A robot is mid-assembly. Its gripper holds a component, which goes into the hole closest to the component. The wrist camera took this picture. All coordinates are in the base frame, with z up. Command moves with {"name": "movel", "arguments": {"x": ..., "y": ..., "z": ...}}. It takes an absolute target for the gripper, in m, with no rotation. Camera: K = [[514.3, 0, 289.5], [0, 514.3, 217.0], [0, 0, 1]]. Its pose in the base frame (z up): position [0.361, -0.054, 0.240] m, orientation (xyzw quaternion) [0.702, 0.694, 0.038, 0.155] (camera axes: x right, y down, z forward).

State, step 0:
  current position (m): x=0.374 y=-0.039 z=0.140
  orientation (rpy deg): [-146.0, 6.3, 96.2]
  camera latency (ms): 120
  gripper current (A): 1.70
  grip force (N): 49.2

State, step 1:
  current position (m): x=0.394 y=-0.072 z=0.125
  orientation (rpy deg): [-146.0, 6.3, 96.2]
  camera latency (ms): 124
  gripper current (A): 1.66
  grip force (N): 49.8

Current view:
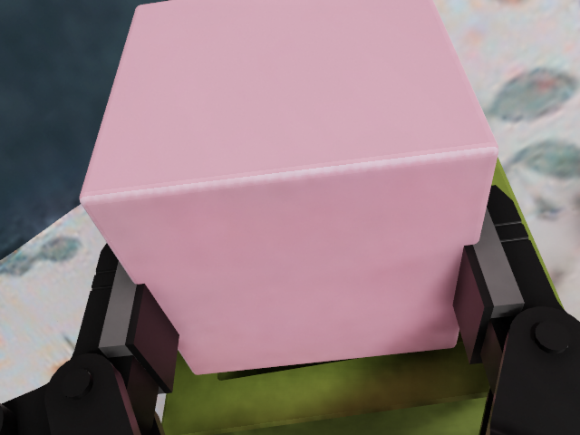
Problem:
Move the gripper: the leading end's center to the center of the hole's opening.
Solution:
{"name": "movel", "arguments": {"x": 0.398, "y": -0.068, "z": 0.117}}
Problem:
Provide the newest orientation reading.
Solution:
[-146.0, 6.3, 96.2]
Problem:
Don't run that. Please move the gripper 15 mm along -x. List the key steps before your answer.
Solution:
Now at x=0.394 y=-0.072 z=0.125
Move by x=-0.015 y=0.000 z=0.000
x: 0.394 - 0.015 = 0.379
y: -0.072 + 0.000 = -0.072
z: 0.125 + 0.000 = 0.125
=> {"name": "movel", "arguments": {"x": 0.379, "y": -0.072, "z": 0.125}}
